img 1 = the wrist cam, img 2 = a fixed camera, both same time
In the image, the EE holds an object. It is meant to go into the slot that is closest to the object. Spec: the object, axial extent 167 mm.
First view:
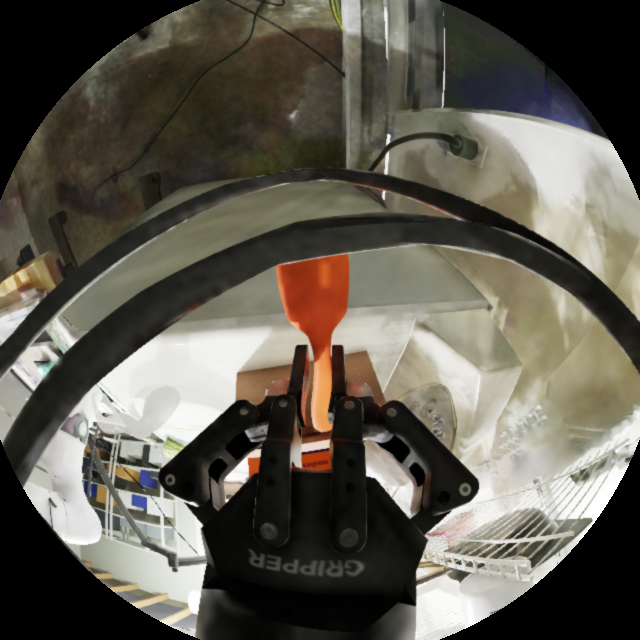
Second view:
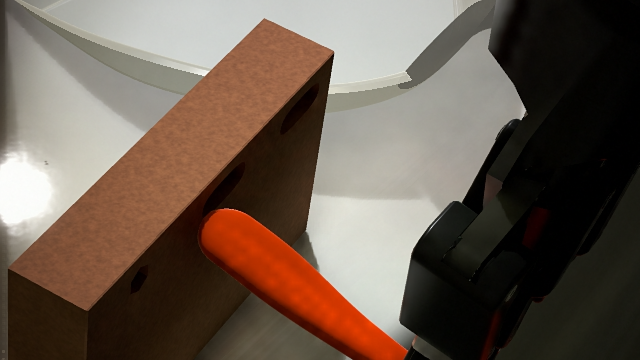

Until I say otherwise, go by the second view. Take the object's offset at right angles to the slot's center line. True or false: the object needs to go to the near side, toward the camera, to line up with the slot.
False
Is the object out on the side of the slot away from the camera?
No
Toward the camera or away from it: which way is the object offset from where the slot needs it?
Toward
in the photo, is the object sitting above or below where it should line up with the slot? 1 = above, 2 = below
2
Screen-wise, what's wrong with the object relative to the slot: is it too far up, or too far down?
It's too far down on the screen.
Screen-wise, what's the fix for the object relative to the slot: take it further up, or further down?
Take it further up on the screen.
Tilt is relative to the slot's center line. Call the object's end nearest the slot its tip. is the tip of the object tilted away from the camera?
no
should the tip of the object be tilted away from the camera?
yes
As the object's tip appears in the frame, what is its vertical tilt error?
Tip tilted up
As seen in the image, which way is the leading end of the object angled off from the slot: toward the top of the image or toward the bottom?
top
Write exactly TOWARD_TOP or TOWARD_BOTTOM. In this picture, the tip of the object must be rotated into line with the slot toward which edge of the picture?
TOWARD_BOTTOM
